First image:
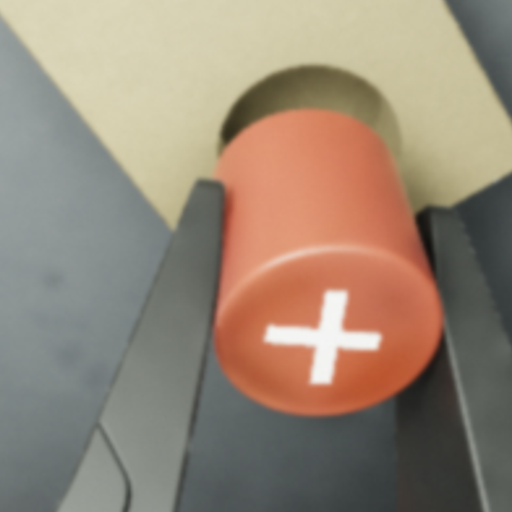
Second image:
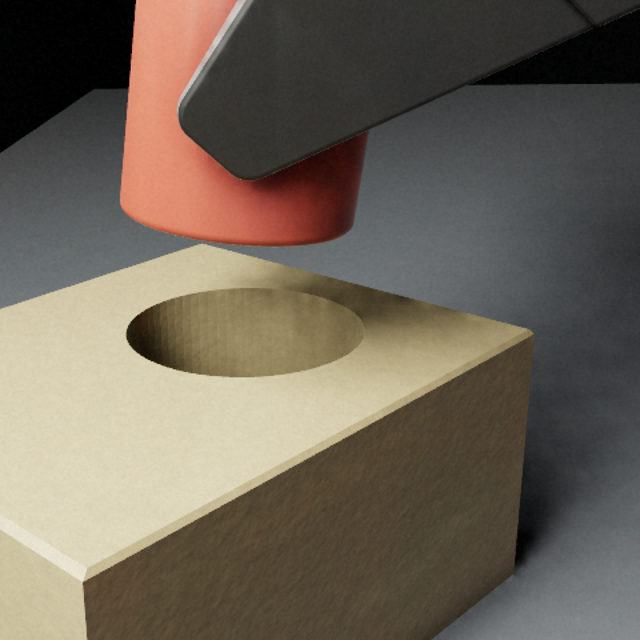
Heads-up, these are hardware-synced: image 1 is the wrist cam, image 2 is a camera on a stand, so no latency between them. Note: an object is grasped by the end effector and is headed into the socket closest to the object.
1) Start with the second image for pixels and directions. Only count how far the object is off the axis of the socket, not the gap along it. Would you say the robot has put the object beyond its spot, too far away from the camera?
No
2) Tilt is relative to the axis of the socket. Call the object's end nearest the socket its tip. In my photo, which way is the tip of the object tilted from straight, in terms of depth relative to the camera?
Toward the camera
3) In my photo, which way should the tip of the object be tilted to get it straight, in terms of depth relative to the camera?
Away from the camera
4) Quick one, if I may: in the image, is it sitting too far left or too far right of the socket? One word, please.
left
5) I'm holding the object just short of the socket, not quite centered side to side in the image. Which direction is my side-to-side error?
Leftward.
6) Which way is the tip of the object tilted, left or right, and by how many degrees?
Left, 6.6 degrees
